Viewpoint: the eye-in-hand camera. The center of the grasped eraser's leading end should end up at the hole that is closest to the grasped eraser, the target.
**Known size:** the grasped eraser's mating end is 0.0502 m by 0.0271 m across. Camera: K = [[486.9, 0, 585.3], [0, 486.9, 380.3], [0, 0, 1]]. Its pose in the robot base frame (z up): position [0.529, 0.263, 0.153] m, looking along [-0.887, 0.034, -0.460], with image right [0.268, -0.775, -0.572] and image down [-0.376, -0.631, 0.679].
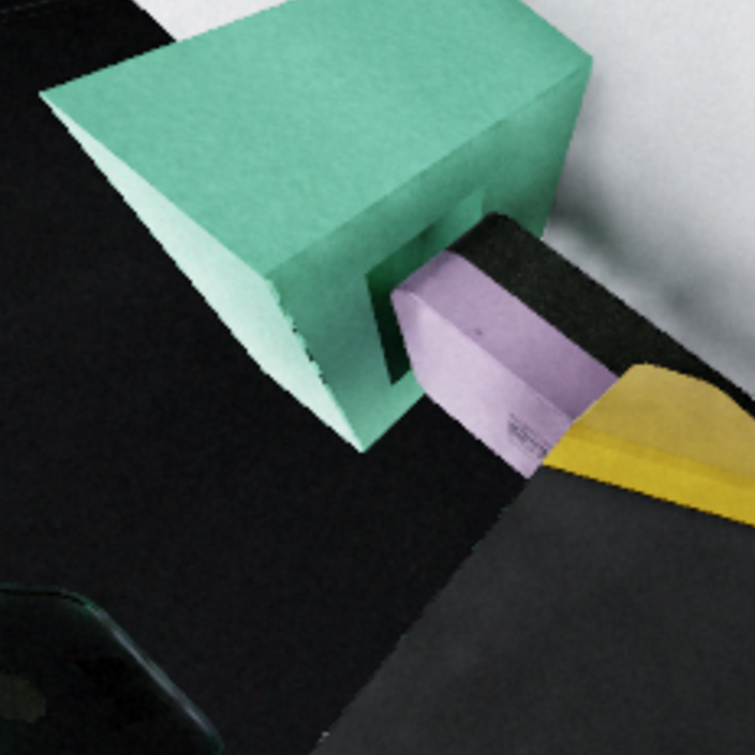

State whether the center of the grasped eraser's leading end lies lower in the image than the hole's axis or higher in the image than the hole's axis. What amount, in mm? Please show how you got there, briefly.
Leading end at [443, 302], hole at [431, 300]
Gap along the axis ≈ 2.4 mm
Pushed straight in, it lands at [435, 295]
Its miss has a component of 6.7 px toward the top of the picture
Scale that way ≈ 4.22 px/mm
Offset = 6.7 / 4.22 = 1.6 mm
Answer: 1.6 mm higher
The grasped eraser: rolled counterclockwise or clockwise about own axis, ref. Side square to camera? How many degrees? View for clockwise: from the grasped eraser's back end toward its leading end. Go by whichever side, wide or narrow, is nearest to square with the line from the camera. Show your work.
Across its leading end, its midline runs from [399, 337] to [483, 269]
Square to the camera, that would run from [406, 346] to [479, 258]
So it's rolled about 24° clockwise
Answer: 24 degrees clockwise
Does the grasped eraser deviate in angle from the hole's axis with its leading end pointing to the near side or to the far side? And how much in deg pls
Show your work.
If it were straight, the grasped eraser would be seen about 70° from end-on
It's seen about 64° from end-on
Its back end leans 70 - 64 = 6° to the near side, so its leading end points to the far side
Answer: 6 degrees to the far side
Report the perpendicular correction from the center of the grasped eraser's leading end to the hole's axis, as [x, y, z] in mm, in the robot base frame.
[-0.6, 0.0, 1.5]
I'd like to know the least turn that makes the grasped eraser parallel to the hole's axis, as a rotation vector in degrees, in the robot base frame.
[2, 0, -6]
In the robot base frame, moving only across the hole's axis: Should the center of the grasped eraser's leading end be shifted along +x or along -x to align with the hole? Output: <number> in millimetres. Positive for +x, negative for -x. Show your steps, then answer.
Move toward the bottom of the picture ≈ 1.6 mm, along [-0.40, 0.00, 0.92]
Move to the far side ≈ 0.0 mm, along [-0.92, 0.00, -0.40]
x: 1.6 × -0.4 + 0.0 × -0.92 = -0.6 mm
Answer: -0.6
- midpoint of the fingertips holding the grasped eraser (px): [622, 429]
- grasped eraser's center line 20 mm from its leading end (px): [507, 352]
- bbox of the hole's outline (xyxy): [364, 184, 484, 387]
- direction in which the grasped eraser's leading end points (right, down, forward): [-0.78, -0.61, 0.14]
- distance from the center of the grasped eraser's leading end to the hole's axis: 1.6 mm
